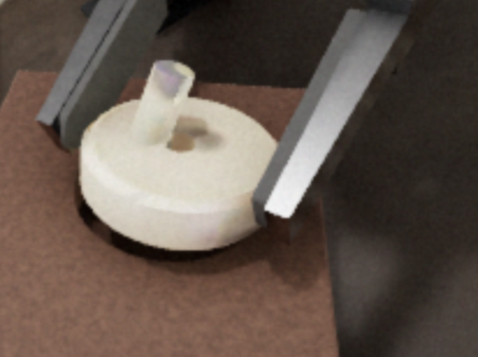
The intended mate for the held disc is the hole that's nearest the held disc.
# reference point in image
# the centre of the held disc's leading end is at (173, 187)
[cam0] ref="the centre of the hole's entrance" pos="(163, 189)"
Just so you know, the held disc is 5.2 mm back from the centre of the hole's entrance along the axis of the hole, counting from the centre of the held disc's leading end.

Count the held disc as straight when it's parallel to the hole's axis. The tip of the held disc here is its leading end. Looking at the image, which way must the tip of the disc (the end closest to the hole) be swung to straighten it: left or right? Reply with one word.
right

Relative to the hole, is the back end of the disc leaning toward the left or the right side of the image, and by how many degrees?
Toward the right side, 2 degrees

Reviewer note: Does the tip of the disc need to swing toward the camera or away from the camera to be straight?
The tip needs to swing 6° away from the camera.

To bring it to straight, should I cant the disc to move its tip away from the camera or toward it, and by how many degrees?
Tip away from the camera, 6°

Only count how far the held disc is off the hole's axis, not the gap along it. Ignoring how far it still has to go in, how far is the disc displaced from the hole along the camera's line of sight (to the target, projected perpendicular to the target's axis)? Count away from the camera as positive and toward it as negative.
-4.2 mm
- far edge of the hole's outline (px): (169, 131)
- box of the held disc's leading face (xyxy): [80, 135, 272, 253]
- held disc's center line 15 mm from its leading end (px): (180, 131)
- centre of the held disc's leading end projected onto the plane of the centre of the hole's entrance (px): (171, 203)
